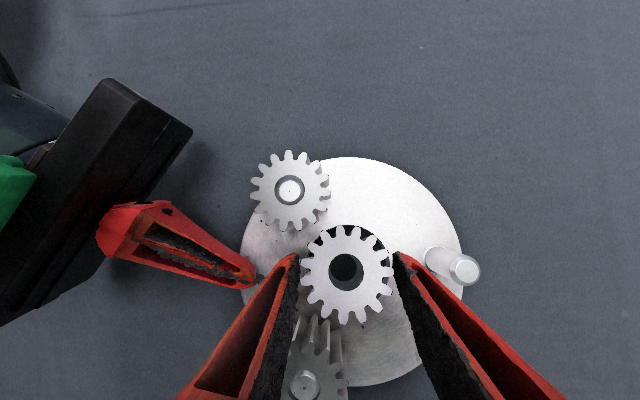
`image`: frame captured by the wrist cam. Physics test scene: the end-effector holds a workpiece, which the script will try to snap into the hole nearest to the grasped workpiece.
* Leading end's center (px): [343, 267]
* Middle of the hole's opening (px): [347, 266]
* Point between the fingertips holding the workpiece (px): [344, 265]
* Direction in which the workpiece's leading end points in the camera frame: [0.07, 0.26, 0.96]
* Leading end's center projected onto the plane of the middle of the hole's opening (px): [342, 263]
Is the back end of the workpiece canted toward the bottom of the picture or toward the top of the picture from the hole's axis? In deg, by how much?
Up, 10°
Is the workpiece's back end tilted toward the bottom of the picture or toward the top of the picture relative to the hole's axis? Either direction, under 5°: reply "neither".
Up
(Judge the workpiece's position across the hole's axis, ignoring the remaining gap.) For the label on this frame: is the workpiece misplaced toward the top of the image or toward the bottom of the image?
Top
